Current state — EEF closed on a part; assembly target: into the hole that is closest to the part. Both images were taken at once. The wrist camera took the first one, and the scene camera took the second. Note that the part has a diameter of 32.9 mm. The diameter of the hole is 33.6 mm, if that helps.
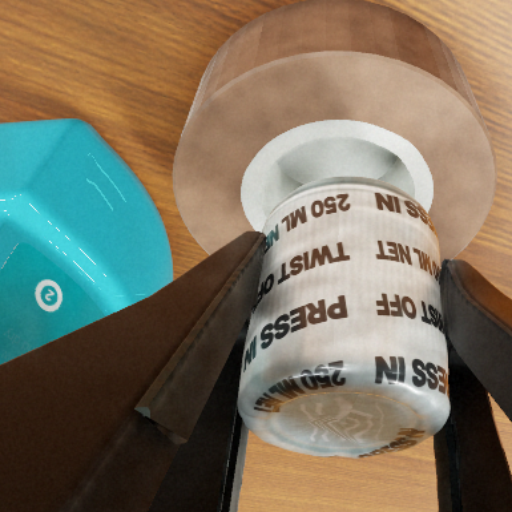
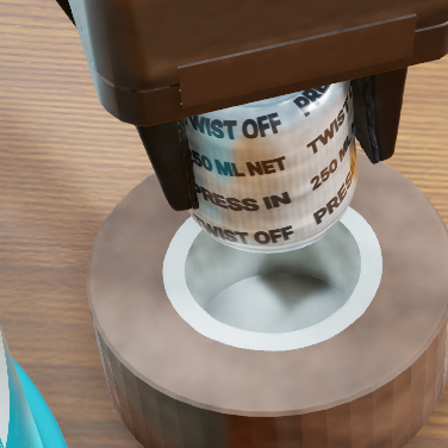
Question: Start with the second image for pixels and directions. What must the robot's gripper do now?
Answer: Swing the part's back end 6° away from the camera, pivoting on its leading end. Shift the part 5.6 mm toward the camera. Then guide it straight in.
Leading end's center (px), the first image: (349, 229)
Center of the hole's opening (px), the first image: (338, 198)
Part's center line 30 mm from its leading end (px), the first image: (345, 381)
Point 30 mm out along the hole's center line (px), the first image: (340, 311)
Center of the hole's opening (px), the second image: (273, 264)
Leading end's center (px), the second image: (270, 188)
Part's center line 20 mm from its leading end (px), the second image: (263, 119)
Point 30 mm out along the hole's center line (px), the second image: (265, 152)
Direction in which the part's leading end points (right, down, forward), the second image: [-0.04, 0.53, 0.84]
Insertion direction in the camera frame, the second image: [-0.05, 0.63, 0.78]
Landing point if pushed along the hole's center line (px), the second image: (274, 242)
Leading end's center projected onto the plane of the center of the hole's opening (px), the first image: (347, 180)
